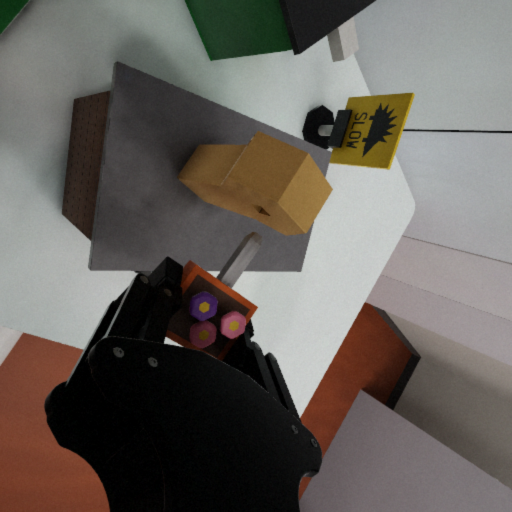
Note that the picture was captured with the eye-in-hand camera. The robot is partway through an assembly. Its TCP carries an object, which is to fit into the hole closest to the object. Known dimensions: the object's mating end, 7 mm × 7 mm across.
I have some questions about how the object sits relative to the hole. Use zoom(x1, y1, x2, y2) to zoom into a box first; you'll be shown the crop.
zoom(220, 200, 320, 300)
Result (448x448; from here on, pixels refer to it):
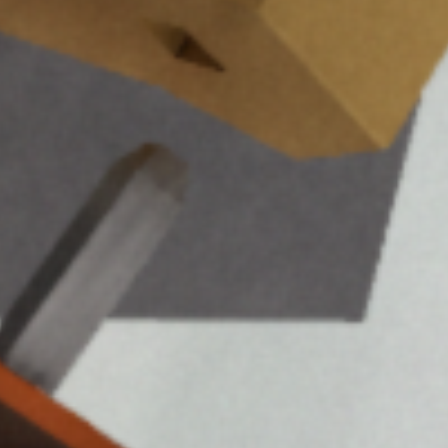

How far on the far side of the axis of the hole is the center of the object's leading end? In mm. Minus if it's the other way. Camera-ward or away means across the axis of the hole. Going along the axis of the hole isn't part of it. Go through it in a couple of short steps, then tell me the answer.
Leading end at [169, 154], hole at [179, 44]
Gap along the axis ≈ 10.2 mm
Pushed straight in, it lands at [219, 74]
Its miss has a component of 4.6 px away from the camera
Scale that way ≈ 2.4 px/mm
Offset = 4.6 / 2.4 = 1.9 mm
Answer: 1.9

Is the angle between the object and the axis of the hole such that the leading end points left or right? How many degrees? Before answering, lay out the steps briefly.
Leading end at [169, 154]
30 mm back along its center line: [5, 388]
If it were straight, that would be at [17, 396]
The difference has a component of 14.4 px left
At about 9.69 px/mm, that's 14.4 / 9.69 = 1.5 mm
Its tail end leans asin(1.5 / 30) = 3° that way, so its leading end points right
Answer: Right, 3 deg

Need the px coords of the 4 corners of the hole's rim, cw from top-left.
[131, 14], [183, 28], [228, 73], [176, 58]
